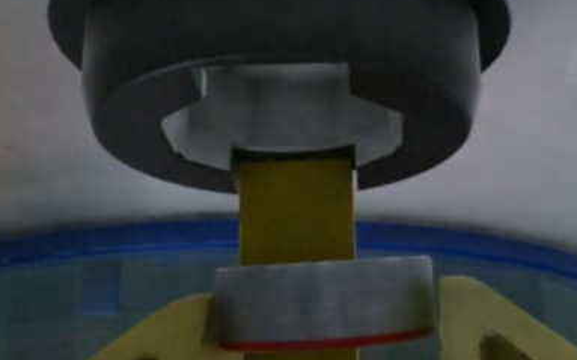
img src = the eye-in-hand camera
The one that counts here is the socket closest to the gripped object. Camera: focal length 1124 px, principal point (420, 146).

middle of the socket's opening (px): (283, 130)
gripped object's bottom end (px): (323, 262)
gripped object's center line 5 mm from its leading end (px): (326, 311)
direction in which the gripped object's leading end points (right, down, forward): [-0.06, -0.99, 0.09]
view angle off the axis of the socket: 68 degrees
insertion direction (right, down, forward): [-0.04, -0.93, 0.37]
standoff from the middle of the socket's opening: 1.57 cm
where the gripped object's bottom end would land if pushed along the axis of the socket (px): (321, 120)

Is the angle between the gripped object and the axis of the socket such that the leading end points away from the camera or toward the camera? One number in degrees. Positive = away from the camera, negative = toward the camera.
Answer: -16

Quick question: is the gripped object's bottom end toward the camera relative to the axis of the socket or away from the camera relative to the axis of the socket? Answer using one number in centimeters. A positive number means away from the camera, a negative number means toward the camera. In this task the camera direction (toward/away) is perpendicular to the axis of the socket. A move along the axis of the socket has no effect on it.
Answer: -0.28

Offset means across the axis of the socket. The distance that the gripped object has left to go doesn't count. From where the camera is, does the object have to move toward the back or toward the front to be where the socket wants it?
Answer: back

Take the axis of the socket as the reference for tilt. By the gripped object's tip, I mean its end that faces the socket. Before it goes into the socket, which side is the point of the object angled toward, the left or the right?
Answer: It's angled toward the left.

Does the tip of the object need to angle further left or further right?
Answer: Further right
